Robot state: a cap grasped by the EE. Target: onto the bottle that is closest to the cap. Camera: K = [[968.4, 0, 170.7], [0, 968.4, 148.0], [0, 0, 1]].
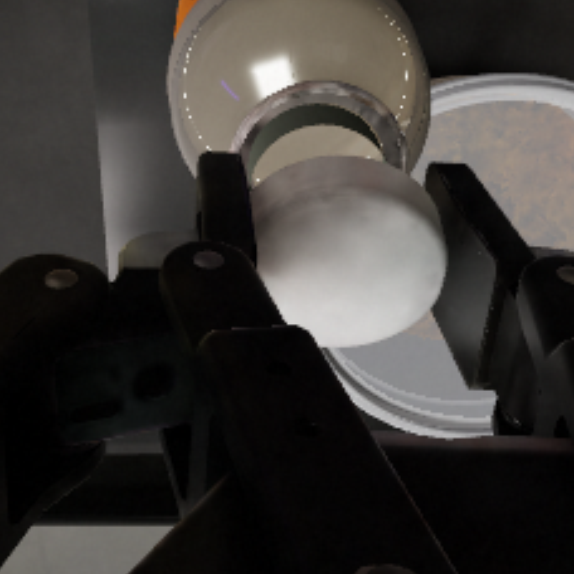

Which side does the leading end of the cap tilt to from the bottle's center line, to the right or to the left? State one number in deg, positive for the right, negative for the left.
5

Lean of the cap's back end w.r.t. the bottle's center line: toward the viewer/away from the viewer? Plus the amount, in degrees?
away, 15°

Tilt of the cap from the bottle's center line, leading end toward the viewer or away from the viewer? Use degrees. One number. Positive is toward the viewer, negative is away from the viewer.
15

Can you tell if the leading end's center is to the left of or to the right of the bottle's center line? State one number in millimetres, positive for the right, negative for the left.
-0.4

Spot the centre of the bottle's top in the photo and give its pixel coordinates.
(321, 176)

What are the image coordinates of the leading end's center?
(334, 237)

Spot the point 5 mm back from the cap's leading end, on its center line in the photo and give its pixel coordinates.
(337, 258)

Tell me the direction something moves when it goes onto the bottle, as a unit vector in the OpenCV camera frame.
[0.04, -0.37, 0.93]

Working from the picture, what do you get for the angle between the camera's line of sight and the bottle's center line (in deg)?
24°

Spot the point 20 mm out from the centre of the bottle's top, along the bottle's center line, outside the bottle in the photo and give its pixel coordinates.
(333, 222)

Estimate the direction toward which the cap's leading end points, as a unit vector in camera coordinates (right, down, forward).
[0.05, -0.61, 0.79]

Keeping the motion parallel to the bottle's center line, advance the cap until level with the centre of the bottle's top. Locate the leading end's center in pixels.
(320, 179)
